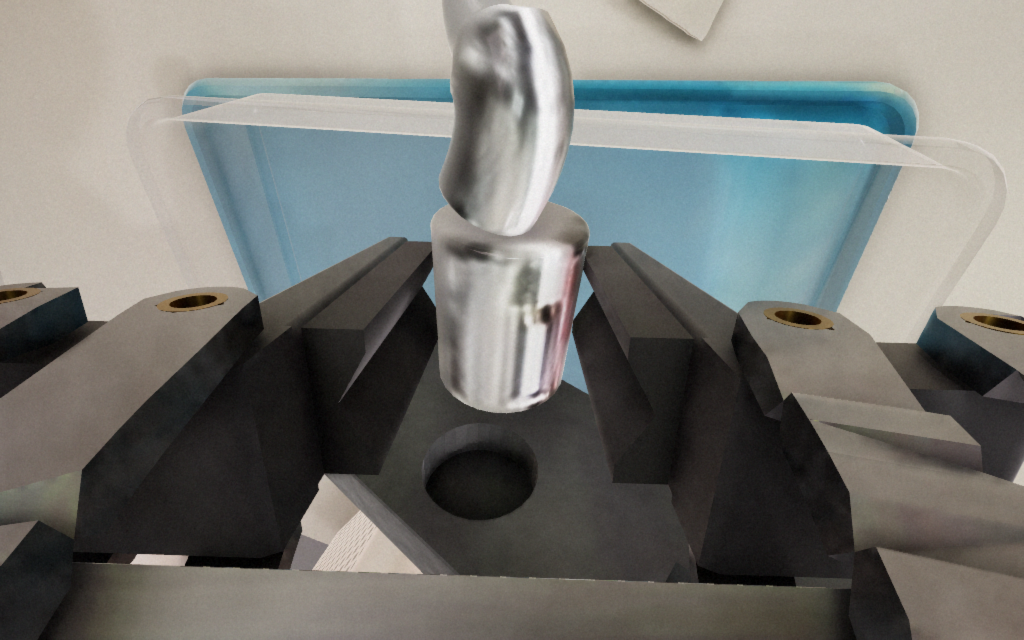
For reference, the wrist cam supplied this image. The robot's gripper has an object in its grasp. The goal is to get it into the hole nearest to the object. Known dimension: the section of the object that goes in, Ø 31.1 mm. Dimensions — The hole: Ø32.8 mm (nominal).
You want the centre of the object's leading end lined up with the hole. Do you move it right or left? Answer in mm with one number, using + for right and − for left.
-4
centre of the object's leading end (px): [501, 369]
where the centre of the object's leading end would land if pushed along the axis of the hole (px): [495, 452]
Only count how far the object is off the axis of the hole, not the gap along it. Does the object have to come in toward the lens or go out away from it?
in
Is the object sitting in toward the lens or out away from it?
out
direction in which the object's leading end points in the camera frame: [-0.06, 0.82, 0.57]
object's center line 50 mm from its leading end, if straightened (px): [514, 171]
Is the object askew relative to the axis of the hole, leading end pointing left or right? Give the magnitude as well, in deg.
right, 0.1°
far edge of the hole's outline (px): [483, 422]
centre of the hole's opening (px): [480, 466]
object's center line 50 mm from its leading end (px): [514, 172]
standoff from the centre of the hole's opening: 32 mm
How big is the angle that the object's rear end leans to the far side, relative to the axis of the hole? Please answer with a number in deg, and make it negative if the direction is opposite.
-0.5
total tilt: 0.6°
